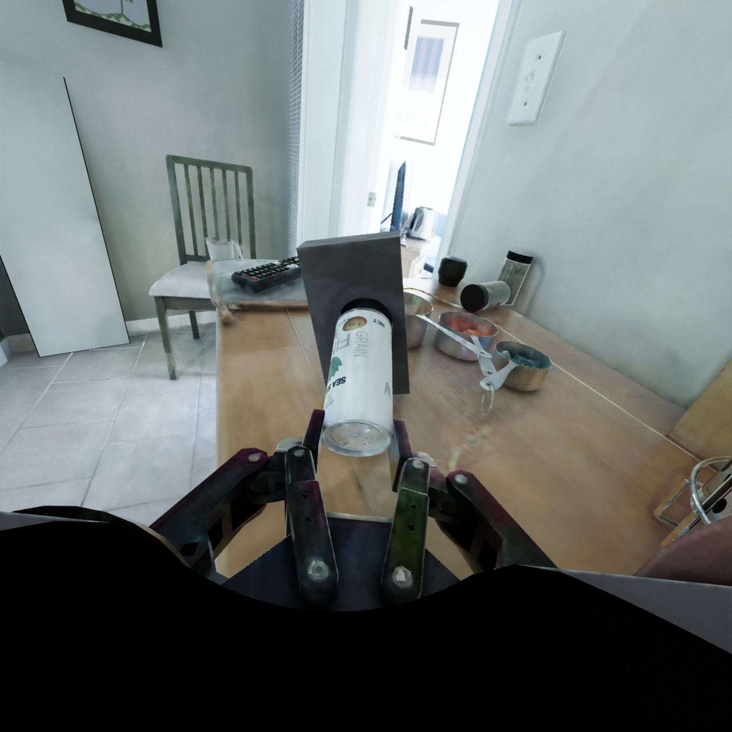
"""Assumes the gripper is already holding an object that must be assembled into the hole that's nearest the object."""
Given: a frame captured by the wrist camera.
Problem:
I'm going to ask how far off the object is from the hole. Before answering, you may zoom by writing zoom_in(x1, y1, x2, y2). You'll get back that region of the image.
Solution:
zoom_in(240, 250, 500, 510)
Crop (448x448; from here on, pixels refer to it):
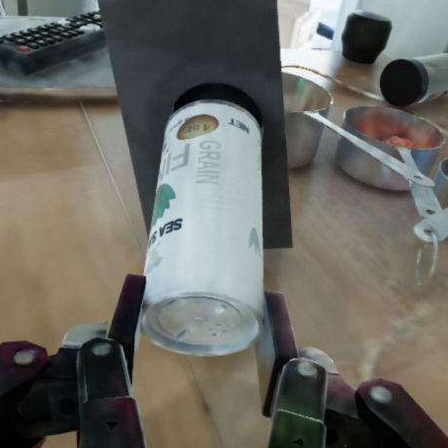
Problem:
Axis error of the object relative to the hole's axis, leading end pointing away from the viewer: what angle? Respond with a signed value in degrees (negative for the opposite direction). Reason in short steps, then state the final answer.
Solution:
If it were straight, the object would be seen about 25° from end-on
It's seen about 42° from end-on
Its rear end leans 42 - 25 = 17° away from the viewer, so its leading end points toward the viewer
Final answer: -17
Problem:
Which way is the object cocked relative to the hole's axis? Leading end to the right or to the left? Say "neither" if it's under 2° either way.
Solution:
left
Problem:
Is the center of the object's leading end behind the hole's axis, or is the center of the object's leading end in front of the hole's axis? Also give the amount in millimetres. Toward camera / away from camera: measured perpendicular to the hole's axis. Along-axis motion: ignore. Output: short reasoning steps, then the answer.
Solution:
Leading end at (213, 137), hole at (215, 128)
Gap along the axis ≈ 11.1 mm
Pushed straight in, it lands at (215, 127)
Its miss has a component of 1.1 px toward the viewer
Scale that way ≈ 2.08 px/mm
Offset = 1.1 / 2.08 = 0.5 mm
Final answer: in front, 0.5 mm
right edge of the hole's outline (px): (262, 138)
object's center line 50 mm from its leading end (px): (206, 228)
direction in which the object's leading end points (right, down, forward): [0.04, -0.74, 0.67]
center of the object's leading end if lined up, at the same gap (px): (213, 138)
